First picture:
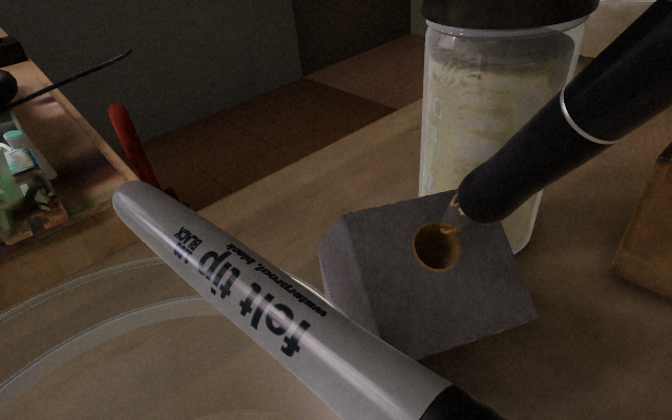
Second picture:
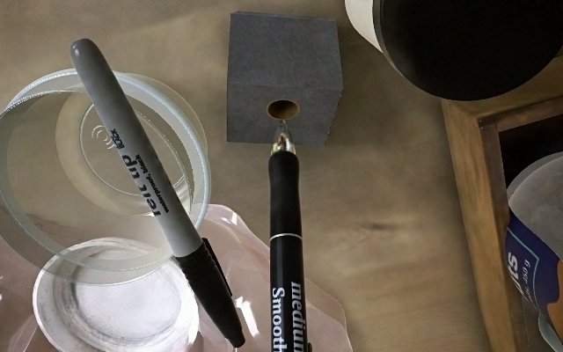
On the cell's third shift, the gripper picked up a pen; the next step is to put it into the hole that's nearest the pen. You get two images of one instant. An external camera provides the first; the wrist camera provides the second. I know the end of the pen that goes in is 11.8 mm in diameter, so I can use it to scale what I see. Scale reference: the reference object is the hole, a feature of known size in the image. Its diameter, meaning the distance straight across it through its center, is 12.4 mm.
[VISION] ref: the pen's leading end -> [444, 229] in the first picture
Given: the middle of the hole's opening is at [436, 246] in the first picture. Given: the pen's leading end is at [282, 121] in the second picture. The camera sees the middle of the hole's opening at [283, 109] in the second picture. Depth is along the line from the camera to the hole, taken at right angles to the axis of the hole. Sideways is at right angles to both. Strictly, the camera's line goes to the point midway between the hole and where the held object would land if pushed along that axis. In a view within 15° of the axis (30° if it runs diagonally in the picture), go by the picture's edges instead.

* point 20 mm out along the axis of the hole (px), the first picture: [473, 225]
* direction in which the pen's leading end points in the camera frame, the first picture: [-0.19, 0.37, 0.91]
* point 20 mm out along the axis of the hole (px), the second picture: [283, 150]
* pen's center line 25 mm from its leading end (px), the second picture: [283, 173]
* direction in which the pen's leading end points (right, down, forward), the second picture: [-0.02, -0.83, 0.55]
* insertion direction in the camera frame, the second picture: [-0.02, -0.86, 0.50]
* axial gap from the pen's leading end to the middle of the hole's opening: 8.2 mm
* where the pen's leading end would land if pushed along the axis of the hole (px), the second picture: [282, 105]
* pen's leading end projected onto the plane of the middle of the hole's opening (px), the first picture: [430, 237]
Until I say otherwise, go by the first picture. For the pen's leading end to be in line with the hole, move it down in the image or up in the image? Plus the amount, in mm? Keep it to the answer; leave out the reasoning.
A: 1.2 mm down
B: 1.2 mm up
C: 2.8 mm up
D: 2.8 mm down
D
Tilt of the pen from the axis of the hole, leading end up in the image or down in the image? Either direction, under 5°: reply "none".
none
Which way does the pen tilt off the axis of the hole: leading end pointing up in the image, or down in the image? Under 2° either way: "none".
down
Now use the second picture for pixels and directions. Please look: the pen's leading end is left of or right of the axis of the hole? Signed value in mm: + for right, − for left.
-0.4
